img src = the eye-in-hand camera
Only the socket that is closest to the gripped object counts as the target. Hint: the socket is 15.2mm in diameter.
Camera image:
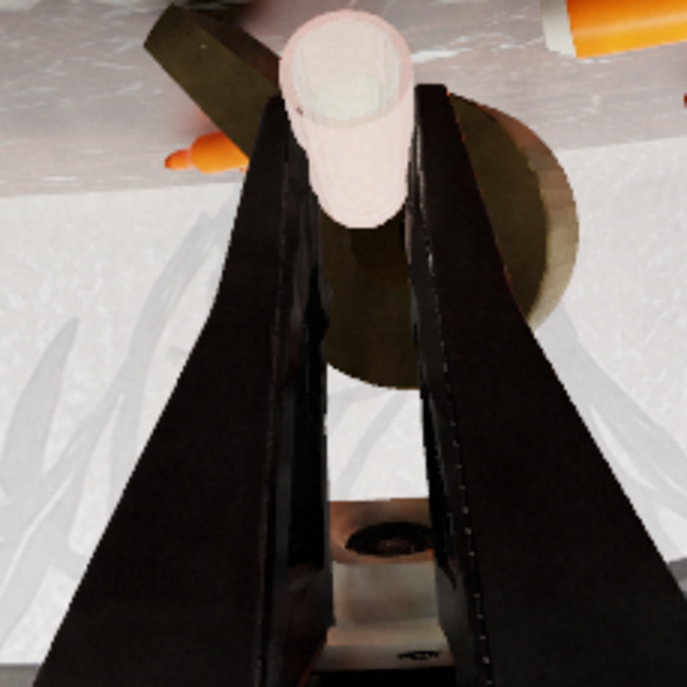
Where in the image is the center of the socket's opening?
(397, 238)
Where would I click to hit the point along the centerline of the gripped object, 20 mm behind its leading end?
(353, 125)
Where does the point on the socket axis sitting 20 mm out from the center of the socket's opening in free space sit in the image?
(342, 245)
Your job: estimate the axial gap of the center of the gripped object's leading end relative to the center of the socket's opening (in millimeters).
9.3 mm
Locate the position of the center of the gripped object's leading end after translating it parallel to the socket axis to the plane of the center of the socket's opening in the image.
(385, 181)
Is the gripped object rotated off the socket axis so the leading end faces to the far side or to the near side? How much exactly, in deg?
far side, 21°
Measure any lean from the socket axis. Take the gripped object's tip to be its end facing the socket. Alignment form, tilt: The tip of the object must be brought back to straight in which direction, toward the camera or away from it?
The tip must be brought back 21° toward the camera.
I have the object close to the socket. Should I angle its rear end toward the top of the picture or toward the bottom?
Bottom
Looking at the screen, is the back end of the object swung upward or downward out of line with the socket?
upward
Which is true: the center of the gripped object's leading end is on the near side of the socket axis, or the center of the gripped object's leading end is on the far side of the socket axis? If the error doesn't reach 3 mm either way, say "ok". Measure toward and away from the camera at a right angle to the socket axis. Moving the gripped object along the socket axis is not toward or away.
ok
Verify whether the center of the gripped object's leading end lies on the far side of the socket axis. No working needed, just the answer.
yes
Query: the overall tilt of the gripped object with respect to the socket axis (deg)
27°
